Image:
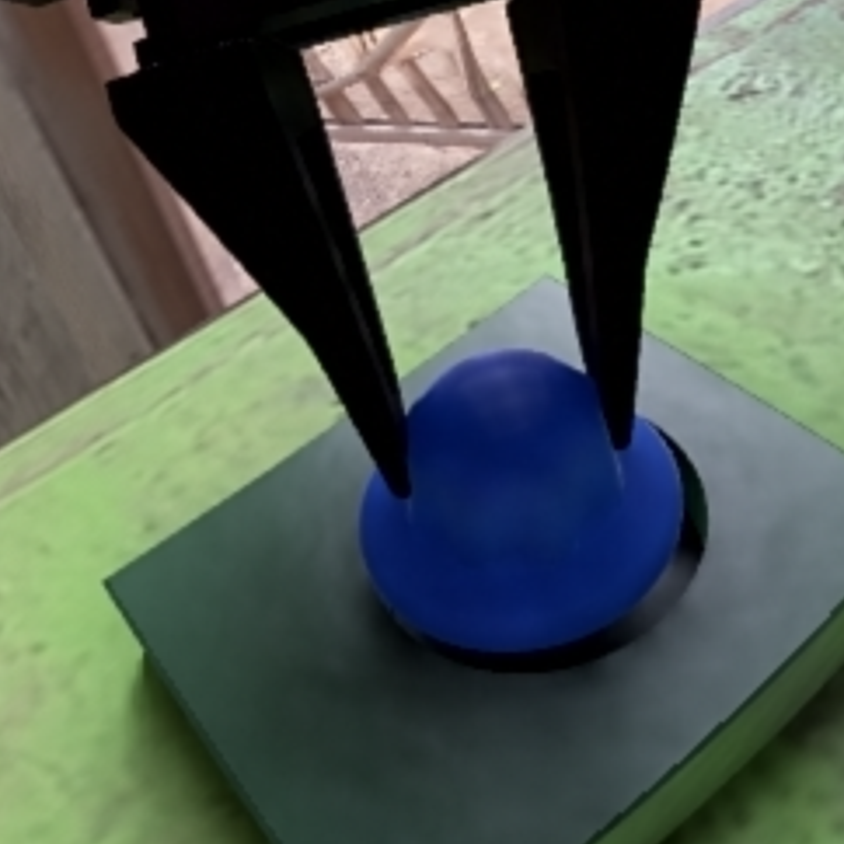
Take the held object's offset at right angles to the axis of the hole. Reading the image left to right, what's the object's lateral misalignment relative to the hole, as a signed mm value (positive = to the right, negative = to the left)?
-2.5 mm
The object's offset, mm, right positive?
-2.5 mm
